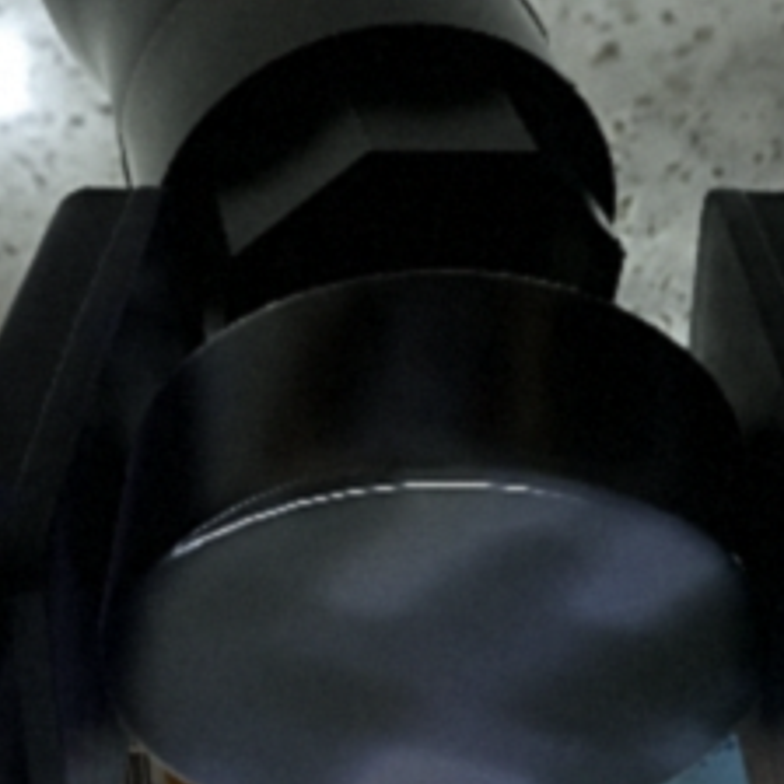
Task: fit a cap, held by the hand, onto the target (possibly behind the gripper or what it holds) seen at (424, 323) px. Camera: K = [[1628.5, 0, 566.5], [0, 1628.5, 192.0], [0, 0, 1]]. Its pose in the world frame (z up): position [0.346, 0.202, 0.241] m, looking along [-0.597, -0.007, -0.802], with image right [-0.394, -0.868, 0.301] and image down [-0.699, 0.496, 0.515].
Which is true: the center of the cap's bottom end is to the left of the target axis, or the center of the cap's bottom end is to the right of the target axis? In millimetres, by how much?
2.3 mm left

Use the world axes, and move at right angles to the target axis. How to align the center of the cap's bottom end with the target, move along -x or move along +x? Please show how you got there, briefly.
Move right ≈ 2.3 mm, along [-0.19, -0.98, 0.00]
Move to the far side ≈ 3.3 mm, along [-0.98, 0.19, 0.00]
x: 2.3 × -0.19 + 3.3 × -0.98 = -3.7 mm
=> -x

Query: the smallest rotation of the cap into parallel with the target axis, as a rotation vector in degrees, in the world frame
[16, 2, 0]

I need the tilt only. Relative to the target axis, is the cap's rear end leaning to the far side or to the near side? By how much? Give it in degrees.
5 deg to the far side

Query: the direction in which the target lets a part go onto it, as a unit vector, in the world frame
[0.00, 0.00, -1.00]

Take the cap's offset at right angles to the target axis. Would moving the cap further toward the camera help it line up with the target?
No

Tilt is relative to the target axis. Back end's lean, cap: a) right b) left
b
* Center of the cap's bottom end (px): (442, 478)
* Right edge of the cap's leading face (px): (742, 426)
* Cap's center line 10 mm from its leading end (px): (442, 640)
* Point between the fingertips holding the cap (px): (441, 320)
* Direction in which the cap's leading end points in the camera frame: [-0.06, -0.66, 0.75]
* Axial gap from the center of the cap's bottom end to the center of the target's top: 17.1 mm
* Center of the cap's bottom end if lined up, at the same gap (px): (496, 503)
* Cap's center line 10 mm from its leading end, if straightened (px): (491, 613)
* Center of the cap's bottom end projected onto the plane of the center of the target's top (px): (376, 298)
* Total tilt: 17 deg
